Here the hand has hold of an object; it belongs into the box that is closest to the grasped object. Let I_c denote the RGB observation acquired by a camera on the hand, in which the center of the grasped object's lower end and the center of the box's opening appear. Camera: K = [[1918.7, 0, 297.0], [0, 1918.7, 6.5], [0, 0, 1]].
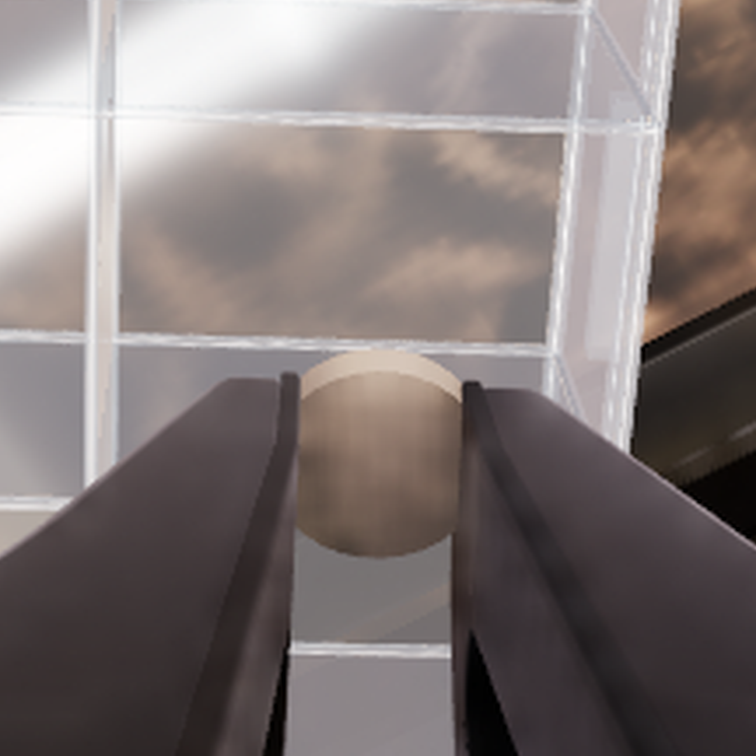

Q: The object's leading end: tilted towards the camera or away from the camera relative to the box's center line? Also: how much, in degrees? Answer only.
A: 1° towards

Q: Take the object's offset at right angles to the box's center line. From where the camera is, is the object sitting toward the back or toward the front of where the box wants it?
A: back

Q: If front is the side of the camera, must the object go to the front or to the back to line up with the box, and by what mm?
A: To the front, 5.9 mm.

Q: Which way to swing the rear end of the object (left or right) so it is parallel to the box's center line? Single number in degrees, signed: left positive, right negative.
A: -1
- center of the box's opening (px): (364,321)
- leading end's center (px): (376,430)
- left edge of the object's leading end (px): (270,440)
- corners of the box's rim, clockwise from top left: (100,117), (649,134), (607,509), (96,498)
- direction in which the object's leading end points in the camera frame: [0.00, -0.35, 0.94]
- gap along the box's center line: 1.9 mm
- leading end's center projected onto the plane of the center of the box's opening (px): (374,412)
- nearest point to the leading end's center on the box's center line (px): (366,338)
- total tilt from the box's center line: 2°
